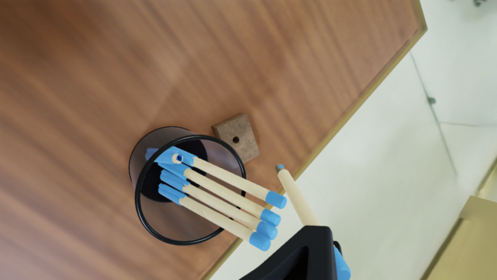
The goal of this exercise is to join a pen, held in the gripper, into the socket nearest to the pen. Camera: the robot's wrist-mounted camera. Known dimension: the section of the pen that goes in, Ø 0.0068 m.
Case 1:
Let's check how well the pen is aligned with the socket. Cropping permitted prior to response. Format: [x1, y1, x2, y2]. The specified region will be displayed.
[220, 90, 340, 210]
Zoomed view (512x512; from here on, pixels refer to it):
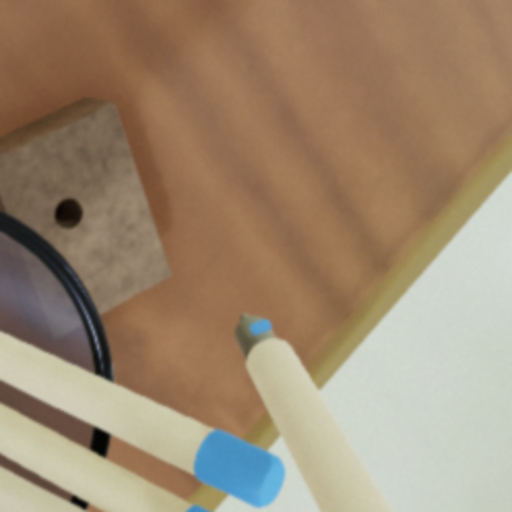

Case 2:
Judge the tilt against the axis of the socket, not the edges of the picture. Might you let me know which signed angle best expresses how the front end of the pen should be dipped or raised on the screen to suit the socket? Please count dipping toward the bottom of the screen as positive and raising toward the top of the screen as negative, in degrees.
+17°

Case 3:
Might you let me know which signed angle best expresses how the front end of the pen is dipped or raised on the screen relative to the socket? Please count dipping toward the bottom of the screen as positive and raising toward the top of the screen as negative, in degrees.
-17°

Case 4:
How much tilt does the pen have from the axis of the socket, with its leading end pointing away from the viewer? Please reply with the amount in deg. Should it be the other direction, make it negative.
+16

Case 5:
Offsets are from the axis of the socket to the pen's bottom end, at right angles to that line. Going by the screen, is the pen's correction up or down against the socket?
The correction is up on the screen.

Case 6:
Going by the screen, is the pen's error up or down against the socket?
The error is down on the screen.

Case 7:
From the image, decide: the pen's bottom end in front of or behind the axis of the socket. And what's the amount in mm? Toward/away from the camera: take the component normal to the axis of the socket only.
3.7 mm in front

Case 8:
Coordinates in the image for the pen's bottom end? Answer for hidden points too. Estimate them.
(243, 316)

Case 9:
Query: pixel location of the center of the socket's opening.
(68, 213)

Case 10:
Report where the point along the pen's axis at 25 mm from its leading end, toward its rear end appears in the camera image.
(276, 375)

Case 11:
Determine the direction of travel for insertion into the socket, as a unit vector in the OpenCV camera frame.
[-0.48, -0.15, 0.87]

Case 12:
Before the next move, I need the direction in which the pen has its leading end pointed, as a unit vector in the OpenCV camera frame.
[-0.13, -0.32, 0.94]

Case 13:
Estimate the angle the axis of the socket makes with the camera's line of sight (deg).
27

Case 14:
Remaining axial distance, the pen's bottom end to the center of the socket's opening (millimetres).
91.2 mm

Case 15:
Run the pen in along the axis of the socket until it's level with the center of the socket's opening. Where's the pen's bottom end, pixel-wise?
(47, 236)

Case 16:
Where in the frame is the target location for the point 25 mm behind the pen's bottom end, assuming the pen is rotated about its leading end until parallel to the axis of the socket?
(324, 349)
